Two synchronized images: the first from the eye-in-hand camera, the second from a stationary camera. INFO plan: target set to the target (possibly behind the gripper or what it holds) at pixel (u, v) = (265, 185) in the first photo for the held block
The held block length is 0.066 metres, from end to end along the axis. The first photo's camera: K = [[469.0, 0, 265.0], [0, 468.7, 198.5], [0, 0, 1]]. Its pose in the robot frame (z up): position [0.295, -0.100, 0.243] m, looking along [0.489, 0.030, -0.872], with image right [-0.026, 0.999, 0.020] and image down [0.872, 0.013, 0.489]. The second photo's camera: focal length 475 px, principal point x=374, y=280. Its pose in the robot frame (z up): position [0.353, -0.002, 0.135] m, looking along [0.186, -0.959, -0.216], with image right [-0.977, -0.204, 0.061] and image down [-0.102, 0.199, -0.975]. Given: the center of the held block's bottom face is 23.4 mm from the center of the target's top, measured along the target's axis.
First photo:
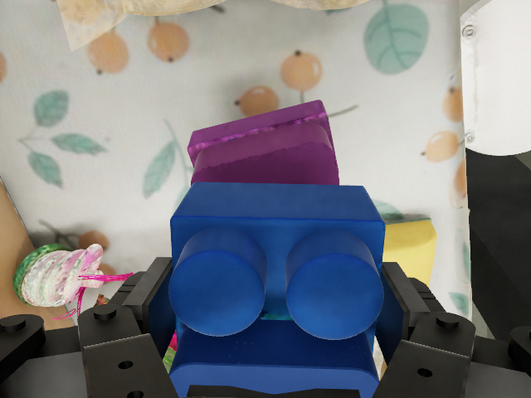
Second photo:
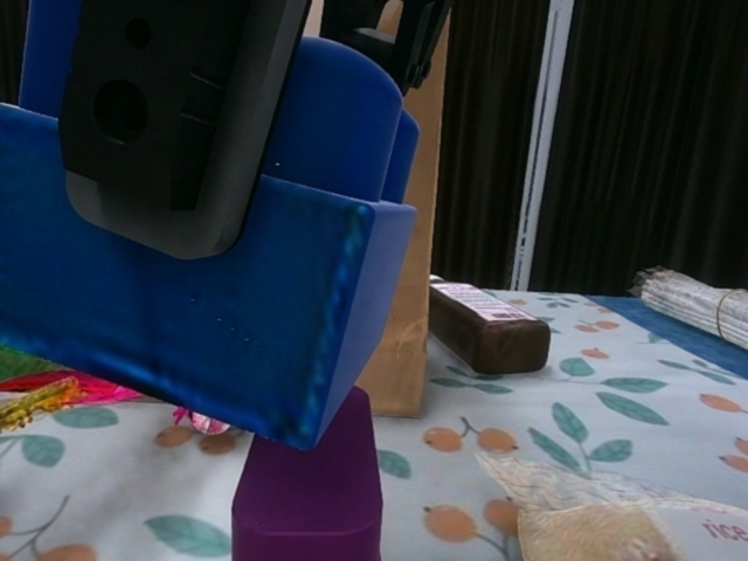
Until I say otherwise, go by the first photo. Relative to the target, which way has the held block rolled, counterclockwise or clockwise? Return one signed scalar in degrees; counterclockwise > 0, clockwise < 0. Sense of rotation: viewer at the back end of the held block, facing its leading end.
-15.0
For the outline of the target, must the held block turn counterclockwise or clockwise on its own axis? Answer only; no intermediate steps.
Counterclockwise
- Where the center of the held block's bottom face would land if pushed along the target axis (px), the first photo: x=274, y=228
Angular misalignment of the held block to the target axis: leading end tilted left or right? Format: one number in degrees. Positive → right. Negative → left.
2.5
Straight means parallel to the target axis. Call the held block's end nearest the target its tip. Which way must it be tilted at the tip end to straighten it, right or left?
left
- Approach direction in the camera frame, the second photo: [-0.06, 0.97, 0.22]
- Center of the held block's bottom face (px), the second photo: x=220, y=333
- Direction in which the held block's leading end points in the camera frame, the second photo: [-0.25, 0.95, 0.19]
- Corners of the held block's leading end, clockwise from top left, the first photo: x=191, y=181, x=366, y=185, x=353, y=335, x=197, y=330
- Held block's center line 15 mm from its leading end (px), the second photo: x=233, y=266
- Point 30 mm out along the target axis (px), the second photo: x=319, y=309
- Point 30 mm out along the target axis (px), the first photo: x=267, y=225
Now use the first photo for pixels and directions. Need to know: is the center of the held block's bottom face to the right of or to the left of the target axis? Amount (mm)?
Right, 2.6 mm
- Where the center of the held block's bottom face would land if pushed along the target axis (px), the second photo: x=220, y=432
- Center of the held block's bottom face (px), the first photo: x=276, y=262
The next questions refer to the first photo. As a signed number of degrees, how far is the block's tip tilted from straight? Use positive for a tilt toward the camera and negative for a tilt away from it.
-11.0°
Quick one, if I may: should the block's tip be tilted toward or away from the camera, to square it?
Toward
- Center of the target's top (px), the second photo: x=314, y=437
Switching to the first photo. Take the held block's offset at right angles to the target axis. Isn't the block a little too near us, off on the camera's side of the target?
No
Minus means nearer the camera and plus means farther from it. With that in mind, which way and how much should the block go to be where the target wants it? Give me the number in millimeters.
-20.9 mm
